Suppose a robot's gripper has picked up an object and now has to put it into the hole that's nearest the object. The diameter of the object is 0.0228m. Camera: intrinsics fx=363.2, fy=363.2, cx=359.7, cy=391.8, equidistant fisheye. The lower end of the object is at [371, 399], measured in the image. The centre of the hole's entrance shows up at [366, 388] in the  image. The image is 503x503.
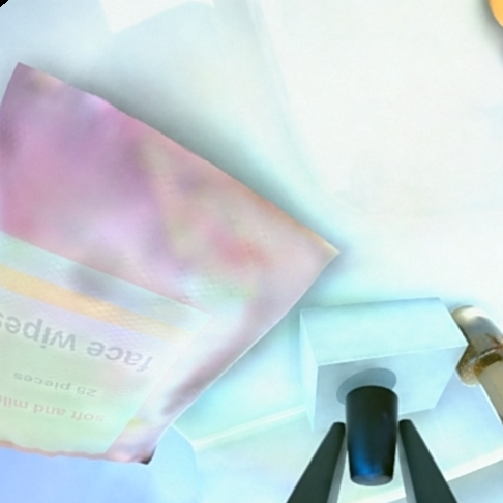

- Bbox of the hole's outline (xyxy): [336, 367, 396, 406]
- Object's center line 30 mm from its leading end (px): [371, 466]
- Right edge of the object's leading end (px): [398, 396]
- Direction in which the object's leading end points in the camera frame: [0.01, -0.84, 0.55]
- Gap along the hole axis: 6.2 mm
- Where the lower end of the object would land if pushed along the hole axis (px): [367, 387]
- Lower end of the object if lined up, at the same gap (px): [371, 400]
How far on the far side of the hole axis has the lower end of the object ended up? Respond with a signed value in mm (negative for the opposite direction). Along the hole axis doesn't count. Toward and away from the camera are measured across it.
-0.3
